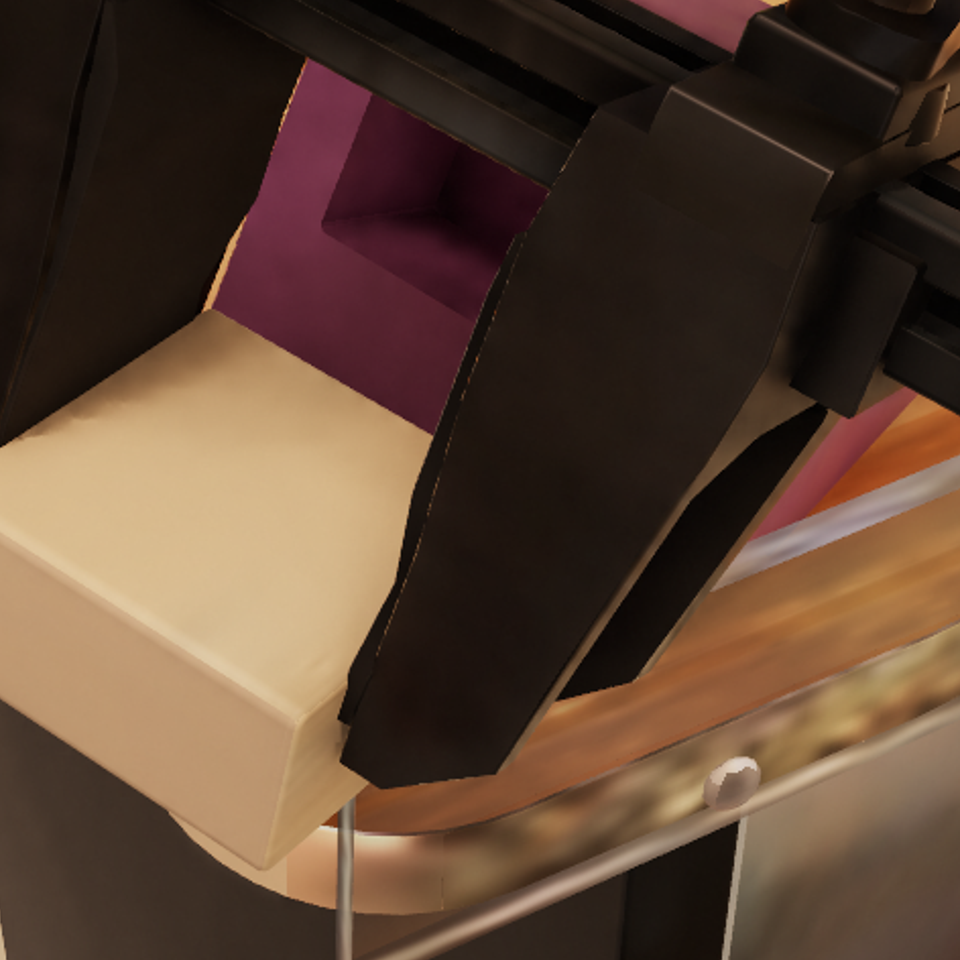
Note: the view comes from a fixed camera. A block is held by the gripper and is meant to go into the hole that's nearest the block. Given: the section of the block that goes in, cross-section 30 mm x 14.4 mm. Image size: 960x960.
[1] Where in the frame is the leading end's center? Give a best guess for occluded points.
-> x=363, y=477
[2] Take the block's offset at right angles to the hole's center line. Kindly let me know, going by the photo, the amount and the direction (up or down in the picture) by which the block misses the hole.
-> Down, 15.5 mm
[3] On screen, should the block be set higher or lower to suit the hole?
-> higher
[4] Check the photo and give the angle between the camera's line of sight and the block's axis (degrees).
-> 45°
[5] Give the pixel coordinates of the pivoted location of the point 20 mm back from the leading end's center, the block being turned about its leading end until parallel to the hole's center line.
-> x=203, y=521
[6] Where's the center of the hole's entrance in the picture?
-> x=498, y=235
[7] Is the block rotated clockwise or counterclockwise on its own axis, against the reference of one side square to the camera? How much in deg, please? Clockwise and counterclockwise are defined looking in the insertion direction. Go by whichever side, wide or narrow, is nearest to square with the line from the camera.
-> counterclockwise, 30°
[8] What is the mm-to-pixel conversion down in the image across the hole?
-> 12.5
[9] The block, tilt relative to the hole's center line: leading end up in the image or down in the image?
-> up
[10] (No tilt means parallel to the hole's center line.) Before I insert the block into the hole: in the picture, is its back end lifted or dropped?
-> Dropped
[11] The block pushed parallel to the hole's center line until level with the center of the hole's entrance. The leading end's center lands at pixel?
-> x=594, y=414
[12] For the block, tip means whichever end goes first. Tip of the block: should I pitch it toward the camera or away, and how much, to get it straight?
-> Away, 9°
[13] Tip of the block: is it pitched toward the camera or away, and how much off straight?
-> Toward, 9°
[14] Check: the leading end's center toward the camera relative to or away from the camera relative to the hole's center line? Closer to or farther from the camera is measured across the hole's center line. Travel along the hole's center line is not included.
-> toward
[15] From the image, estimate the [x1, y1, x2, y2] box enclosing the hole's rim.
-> [318, 65, 692, 410]
